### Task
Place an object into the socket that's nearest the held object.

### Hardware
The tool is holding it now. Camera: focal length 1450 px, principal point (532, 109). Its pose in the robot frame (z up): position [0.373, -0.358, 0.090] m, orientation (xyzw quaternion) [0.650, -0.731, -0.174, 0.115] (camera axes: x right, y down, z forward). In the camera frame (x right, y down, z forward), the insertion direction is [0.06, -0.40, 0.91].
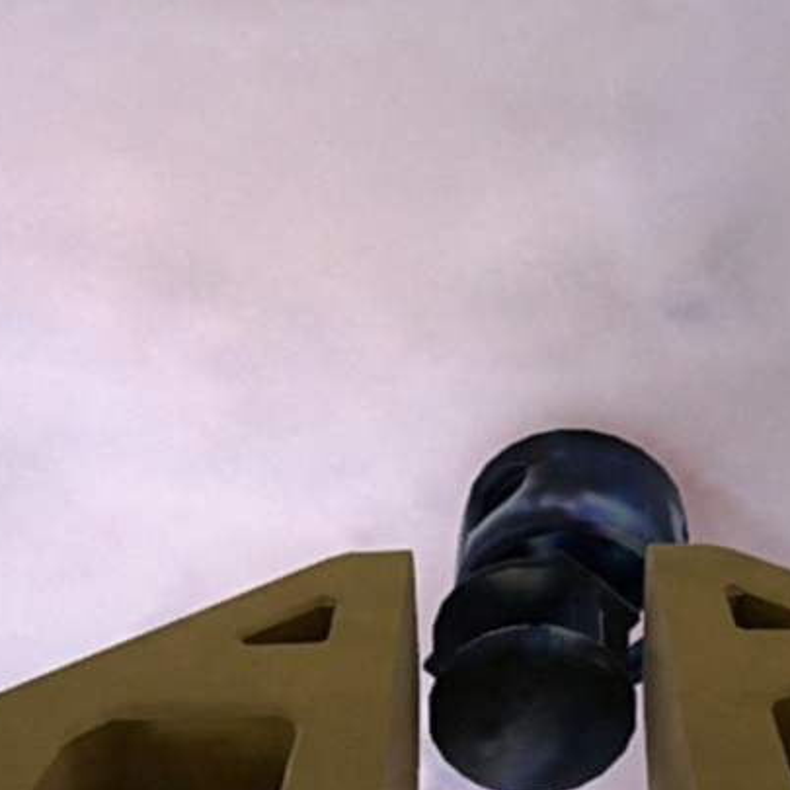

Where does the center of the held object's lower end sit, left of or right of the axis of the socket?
Left

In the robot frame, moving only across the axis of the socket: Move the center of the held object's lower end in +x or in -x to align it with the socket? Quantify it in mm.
0.3 mm -x

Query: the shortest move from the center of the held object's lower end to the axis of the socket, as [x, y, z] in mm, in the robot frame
[-0.3, -2.6, 0.0]

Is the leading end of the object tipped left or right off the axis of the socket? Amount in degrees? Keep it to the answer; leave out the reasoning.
4 deg left

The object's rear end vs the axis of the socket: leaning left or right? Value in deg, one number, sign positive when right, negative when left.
4

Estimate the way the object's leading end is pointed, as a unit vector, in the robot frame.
[0.00, 0.08, -1.00]

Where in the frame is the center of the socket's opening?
(570, 613)

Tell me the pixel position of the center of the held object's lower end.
(530, 634)

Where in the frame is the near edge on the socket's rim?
(576, 535)

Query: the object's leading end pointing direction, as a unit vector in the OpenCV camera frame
[-0.02, -0.39, 0.92]

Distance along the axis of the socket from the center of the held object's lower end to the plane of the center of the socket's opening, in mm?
2.0 mm

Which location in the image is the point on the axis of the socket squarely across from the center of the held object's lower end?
(569, 635)

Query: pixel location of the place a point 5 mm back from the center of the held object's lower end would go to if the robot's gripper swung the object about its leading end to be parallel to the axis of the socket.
(526, 691)

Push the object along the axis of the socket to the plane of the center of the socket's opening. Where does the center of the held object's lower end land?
(532, 612)
